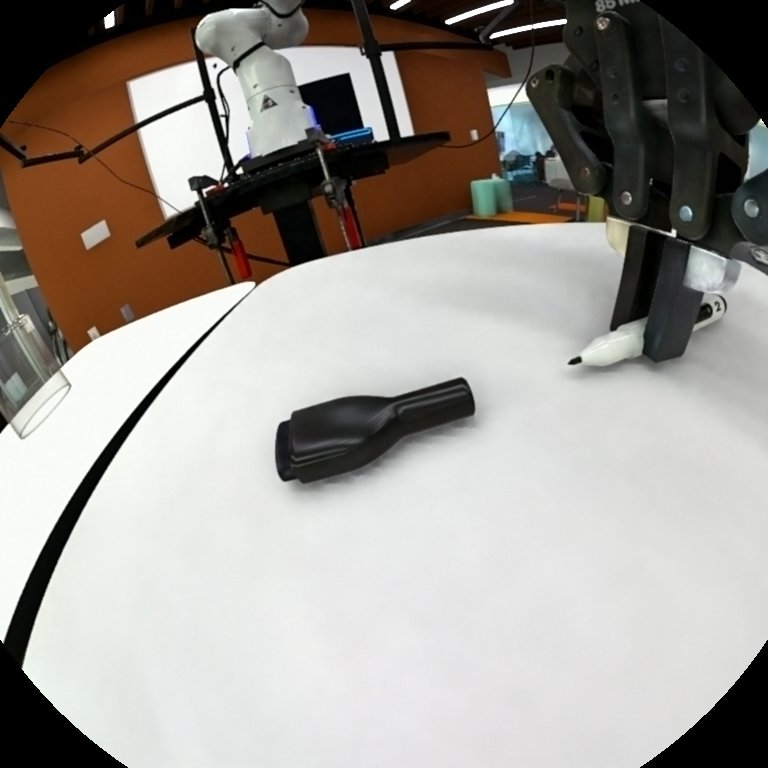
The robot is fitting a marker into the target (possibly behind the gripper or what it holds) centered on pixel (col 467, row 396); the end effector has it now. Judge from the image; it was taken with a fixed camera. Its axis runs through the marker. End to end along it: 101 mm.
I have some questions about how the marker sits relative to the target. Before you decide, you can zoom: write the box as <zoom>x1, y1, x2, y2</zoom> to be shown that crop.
<zoom>380, 210, 650, 480</zoom>
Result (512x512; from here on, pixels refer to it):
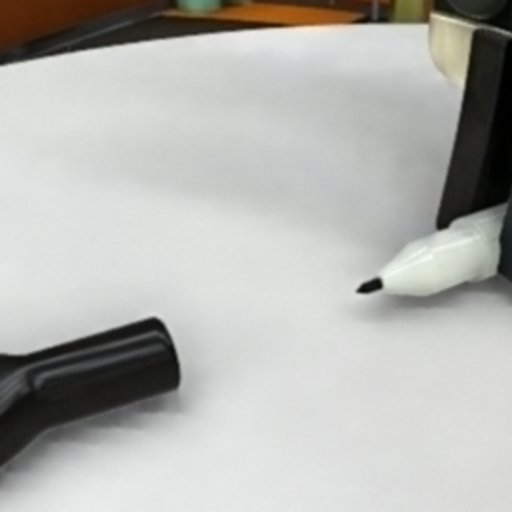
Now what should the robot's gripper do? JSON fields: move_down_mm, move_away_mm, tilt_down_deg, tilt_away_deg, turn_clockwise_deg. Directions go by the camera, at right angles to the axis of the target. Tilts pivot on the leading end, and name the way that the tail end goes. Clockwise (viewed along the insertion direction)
{"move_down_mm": -0.2, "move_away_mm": 0.1, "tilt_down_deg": 0, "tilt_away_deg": 0, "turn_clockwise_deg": 0}
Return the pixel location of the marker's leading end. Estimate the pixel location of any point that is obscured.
[354, 292]
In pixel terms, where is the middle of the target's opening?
[166, 353]
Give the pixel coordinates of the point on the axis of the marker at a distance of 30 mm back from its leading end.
[482, 245]
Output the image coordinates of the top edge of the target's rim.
[156, 321]
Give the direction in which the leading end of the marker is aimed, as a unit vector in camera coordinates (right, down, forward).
[-0.96, 0.29, -0.03]
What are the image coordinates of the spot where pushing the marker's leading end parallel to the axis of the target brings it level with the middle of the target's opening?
[166, 354]
